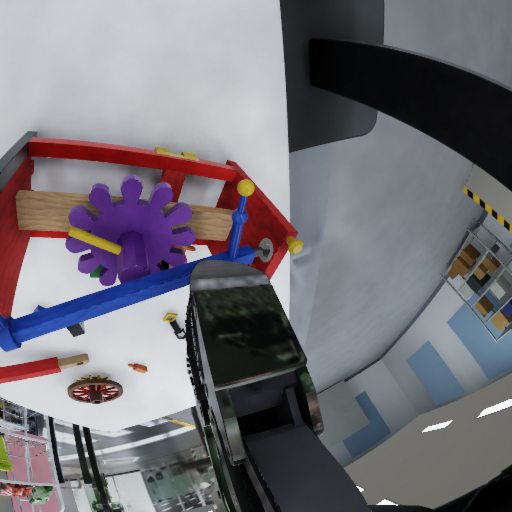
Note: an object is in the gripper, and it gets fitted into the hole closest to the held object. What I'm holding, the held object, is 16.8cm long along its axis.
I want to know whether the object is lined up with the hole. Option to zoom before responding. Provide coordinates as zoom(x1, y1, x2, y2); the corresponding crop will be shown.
zoom(210, 200, 310, 300)
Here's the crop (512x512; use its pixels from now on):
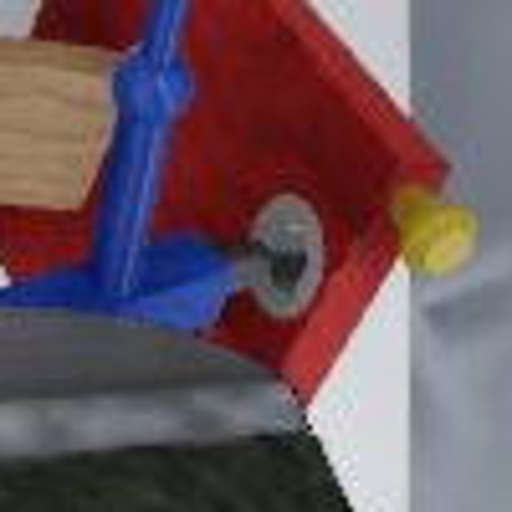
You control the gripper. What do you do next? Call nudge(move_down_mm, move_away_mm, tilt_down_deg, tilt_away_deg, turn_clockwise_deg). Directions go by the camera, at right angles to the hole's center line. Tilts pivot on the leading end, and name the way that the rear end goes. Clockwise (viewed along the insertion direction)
nudge(-0.1, 0.3, -17, 2, 0)
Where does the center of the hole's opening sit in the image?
[286, 256]
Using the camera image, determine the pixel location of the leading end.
[261, 256]
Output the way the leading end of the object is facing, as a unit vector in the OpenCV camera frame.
[0.78, -0.26, 0.57]
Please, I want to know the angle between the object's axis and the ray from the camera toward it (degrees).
54°
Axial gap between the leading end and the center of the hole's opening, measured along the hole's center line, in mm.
3.9 mm
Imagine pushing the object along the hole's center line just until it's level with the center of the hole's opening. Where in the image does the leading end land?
[287, 257]
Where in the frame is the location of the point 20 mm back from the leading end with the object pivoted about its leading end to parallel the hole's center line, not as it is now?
[114, 248]
